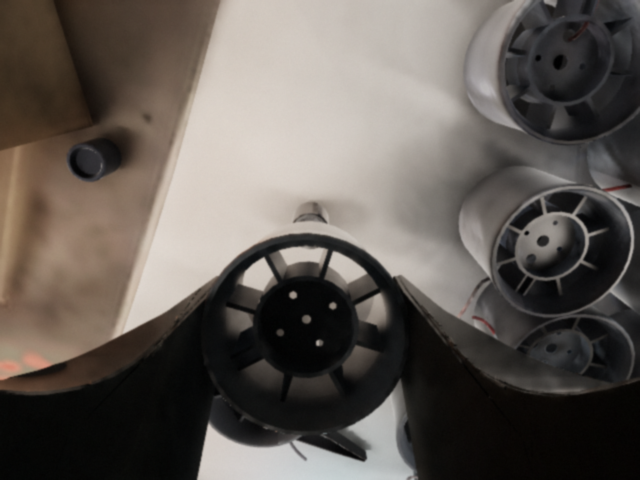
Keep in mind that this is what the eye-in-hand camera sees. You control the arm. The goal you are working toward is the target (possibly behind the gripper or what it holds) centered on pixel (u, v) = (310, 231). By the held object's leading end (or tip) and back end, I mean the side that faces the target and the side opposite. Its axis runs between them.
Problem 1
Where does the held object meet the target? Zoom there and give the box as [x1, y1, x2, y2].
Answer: [160, 170, 470, 480]
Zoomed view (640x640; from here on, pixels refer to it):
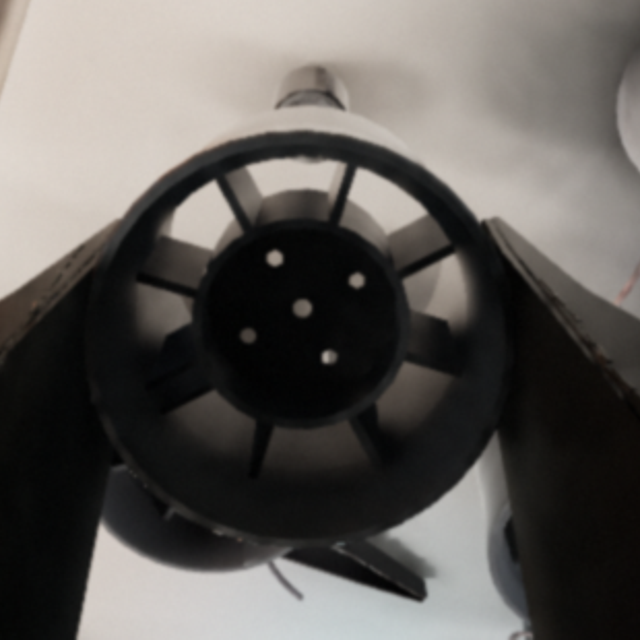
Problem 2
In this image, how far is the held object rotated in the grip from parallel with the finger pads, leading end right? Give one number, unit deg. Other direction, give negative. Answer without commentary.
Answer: -1
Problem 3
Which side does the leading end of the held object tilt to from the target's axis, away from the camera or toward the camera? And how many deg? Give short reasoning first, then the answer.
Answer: If it were straight, the held object would be seen about 27° from end-on
It's seen about 15° from end-on
Its back end leans 27 - 15 = 12° toward the camera, so its leading end points away from the camera
Final answer: Away, 12°
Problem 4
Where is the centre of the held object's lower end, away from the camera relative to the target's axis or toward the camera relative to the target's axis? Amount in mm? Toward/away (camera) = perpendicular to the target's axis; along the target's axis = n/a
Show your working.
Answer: Leading end at (306, 248), target at (310, 127)
Gap along the axis ≈ 42.9 mm
Pushed straight on, it lands at (309, 161)
Its miss has a component of 33.6 px away from the camera
Scale that way ≈ 4.2 px/mm
Offset = 33.6 / 4.2 = 8.0 mm
Final answer: Away, 8.0 mm
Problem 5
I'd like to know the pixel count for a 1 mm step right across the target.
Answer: 4.5
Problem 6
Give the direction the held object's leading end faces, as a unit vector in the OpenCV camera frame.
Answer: [-0.01, -0.15, 0.99]
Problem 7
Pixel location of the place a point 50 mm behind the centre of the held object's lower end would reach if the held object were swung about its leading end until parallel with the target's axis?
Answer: (301, 420)
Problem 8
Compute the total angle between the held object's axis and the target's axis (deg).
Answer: 12°
